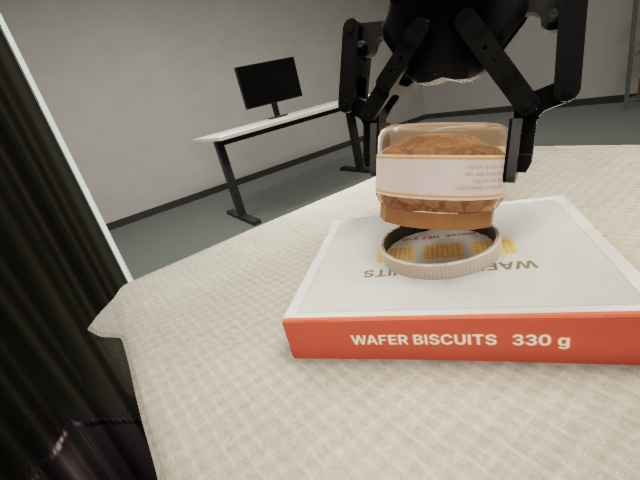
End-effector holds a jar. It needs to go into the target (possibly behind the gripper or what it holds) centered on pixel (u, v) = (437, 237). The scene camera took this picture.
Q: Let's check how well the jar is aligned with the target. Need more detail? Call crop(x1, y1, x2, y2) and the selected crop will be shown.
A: crop(360, 70, 600, 310)
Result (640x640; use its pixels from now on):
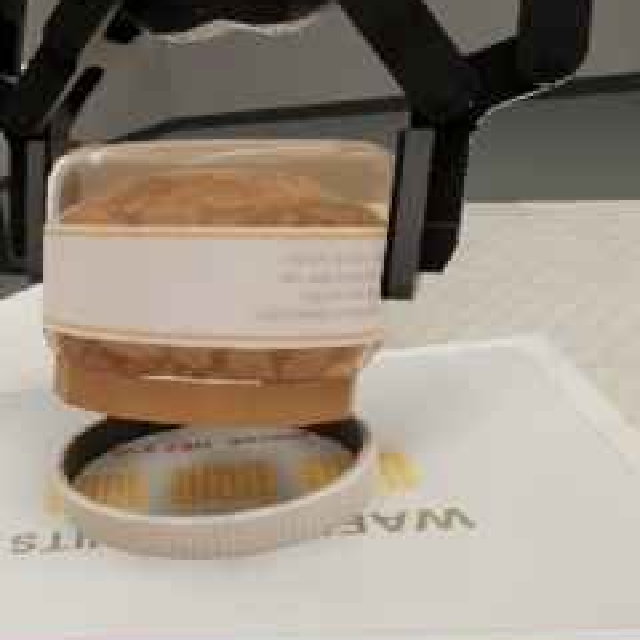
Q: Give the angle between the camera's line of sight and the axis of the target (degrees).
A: 65°
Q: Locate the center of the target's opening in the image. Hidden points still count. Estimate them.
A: [205, 446]
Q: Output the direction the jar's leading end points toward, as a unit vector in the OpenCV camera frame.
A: [0.00, 0.97, 0.24]
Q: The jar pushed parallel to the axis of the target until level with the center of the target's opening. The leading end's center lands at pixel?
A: [203, 445]
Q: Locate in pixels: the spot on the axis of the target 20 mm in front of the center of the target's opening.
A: [197, 378]
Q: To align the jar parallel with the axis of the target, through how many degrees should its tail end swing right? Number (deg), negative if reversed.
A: -10
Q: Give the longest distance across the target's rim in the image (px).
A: 302 px
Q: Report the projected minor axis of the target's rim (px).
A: 122 px
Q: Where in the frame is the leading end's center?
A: [198, 398]
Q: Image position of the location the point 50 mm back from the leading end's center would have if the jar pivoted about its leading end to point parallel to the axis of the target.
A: [177, 211]
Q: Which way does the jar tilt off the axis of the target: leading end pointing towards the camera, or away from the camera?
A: towards
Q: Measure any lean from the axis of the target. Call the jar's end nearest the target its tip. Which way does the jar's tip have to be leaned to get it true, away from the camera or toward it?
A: Away
